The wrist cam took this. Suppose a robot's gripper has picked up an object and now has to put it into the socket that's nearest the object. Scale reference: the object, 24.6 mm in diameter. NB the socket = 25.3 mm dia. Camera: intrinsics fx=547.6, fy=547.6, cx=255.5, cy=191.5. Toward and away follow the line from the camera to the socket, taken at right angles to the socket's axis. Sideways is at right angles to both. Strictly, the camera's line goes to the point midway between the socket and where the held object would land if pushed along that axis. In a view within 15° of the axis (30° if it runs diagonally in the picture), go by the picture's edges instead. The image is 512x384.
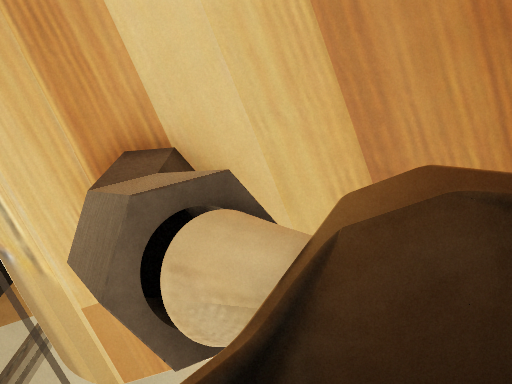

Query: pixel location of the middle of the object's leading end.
[223, 276]
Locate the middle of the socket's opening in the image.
[203, 269]
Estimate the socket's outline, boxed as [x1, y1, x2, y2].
[140, 205, 261, 332]
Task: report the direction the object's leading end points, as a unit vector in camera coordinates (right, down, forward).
[-0.50, 0.06, 0.87]
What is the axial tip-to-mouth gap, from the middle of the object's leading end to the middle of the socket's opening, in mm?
9.8 mm
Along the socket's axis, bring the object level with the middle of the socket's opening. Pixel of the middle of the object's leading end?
[205, 269]
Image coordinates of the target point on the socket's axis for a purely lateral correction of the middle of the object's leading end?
[221, 276]
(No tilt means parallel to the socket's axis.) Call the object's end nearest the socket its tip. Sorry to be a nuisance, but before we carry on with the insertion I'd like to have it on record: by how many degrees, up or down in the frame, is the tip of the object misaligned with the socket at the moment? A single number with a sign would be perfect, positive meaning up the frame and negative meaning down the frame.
-6°
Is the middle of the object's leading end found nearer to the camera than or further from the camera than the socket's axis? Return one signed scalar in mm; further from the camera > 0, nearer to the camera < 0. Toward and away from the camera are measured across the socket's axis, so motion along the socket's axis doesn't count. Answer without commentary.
0.3
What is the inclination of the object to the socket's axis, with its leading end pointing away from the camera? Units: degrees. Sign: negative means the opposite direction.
-3
